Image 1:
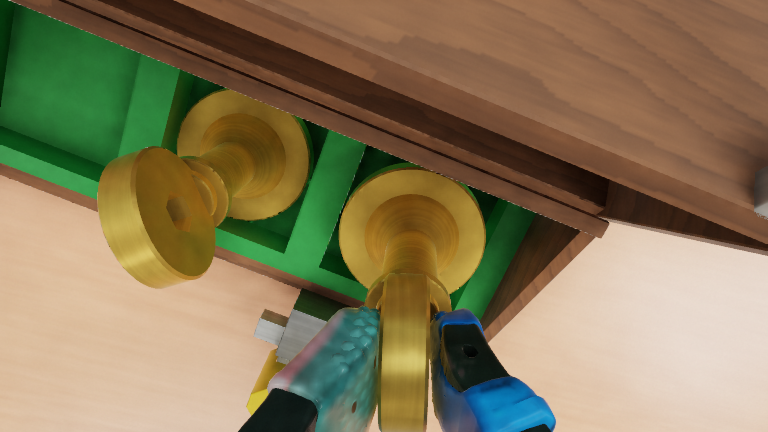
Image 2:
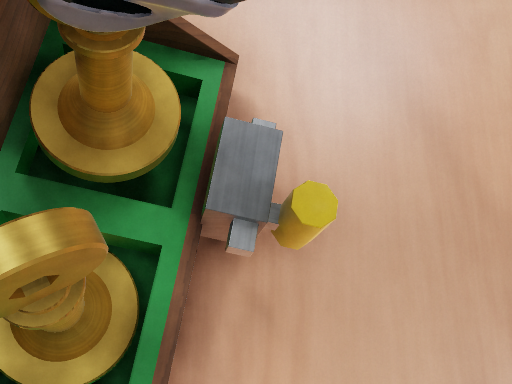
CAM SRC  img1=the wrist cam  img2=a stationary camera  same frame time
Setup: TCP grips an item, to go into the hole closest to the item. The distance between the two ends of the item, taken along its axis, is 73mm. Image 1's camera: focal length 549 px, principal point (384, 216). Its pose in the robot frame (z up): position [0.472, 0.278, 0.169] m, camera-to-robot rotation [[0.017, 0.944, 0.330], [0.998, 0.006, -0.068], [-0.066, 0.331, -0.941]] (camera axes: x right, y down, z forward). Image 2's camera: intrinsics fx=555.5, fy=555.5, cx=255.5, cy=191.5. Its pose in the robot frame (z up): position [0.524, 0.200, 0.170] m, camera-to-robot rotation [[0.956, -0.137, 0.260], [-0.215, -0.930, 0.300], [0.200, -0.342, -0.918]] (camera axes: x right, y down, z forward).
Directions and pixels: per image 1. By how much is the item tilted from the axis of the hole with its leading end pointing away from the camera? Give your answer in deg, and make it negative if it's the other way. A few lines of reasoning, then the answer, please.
If it were straight, the item would be seen about 21° from end-on
It's seen about 22° from end-on
Its rear end leans 22 - 21 = 1° further from the camera, so its leading end points nearer to the camera
So: -1
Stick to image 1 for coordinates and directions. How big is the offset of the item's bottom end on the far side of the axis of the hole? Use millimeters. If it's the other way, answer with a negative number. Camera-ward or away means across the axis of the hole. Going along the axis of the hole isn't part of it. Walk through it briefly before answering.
Image 1: leading end at (412, 230), hole at (412, 231)
Image 2: leading end at (107, 117), hole at (115, 123)
Let g be the gap along the axis, d the offset away from image 1's camera, and s the offset to the right in image 1
s ≈ -0.1 mm
In image 1 it looks -0.2 mm out along the axis: 0.36 g + 0.93 d = -0.2
In image 2 it looks 1.8 mm out along the axis: 0.45 g + 0.02 d + 0.89 s = 1.8
Solving: g = 4.3 mm, d = -1.9 mm
So: -1.9
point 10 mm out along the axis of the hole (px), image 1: (411, 244)
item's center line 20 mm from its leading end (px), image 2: (105, 79)
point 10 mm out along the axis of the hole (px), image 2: (113, 106)
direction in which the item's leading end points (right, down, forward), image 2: [-0.22, 0.34, 0.91]
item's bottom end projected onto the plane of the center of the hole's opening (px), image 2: (108, 123)
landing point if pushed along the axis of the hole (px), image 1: (412, 225)
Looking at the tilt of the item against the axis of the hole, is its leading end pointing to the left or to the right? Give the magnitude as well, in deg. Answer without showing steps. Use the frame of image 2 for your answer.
1 degree left
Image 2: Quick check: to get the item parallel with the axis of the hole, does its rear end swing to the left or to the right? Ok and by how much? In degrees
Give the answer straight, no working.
1 degree left
